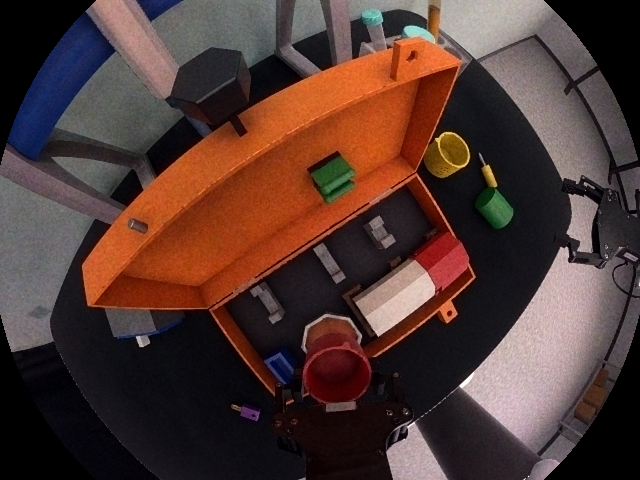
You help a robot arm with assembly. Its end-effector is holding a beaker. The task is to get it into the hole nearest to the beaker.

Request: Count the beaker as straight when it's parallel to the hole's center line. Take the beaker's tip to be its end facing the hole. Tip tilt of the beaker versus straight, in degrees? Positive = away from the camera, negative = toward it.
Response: +6°
